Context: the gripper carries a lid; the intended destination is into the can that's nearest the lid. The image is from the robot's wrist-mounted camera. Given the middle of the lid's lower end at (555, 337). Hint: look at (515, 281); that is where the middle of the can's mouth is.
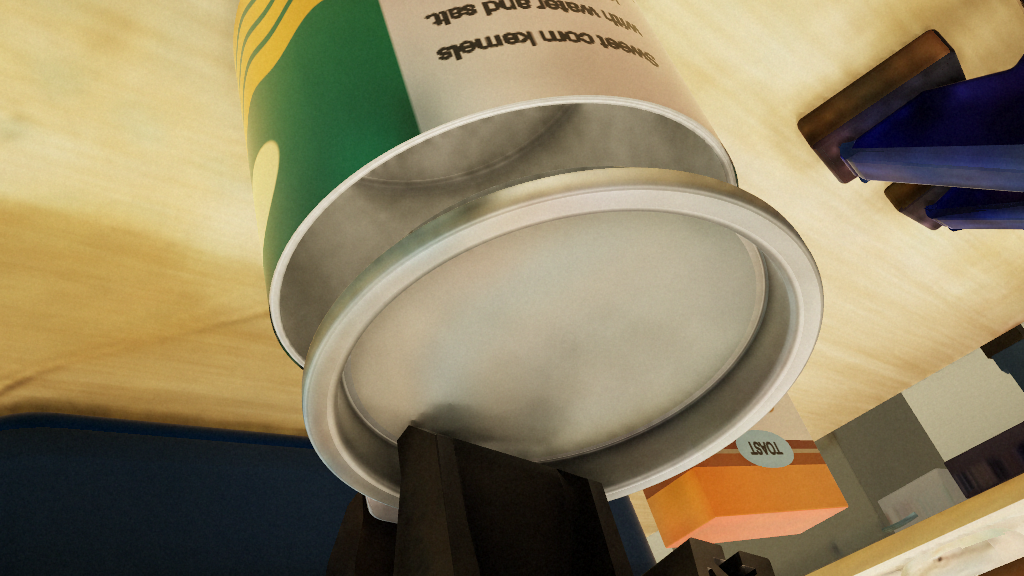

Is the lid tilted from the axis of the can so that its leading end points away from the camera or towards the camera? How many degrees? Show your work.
If it were straight, the lid would be seen about 62° from end-on
It's seen about 52° from end-on
Its rear end leans 62 - 52 = 10° towards the camera, so its leading end points away from the camera
So: away, 10°
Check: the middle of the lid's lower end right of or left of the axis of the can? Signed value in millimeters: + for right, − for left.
2.6
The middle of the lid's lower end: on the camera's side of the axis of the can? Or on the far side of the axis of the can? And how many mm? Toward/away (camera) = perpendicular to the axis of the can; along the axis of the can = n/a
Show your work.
Leading end at (555, 337), can at (515, 281)
Gap along the axis ≈ 8.0 mm
Pushed straight in, it lands at (538, 290)
Its miss has a component of 16.5 px away from the camera
Scale that way ≈ 3.89 px/mm
Offset = 16.5 / 3.89 = 4.2 mm
So: far side, 4.2 mm
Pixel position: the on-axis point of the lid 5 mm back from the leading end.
(564, 367)
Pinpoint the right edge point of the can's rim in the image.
(731, 202)
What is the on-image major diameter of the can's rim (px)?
466 px
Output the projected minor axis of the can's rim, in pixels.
263 px
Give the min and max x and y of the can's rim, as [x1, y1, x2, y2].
[281, 105, 728, 397]
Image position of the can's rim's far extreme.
(551, 375)
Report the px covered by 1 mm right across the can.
7.4
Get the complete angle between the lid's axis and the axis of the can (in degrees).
10°
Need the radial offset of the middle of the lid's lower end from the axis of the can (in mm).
5.0 mm
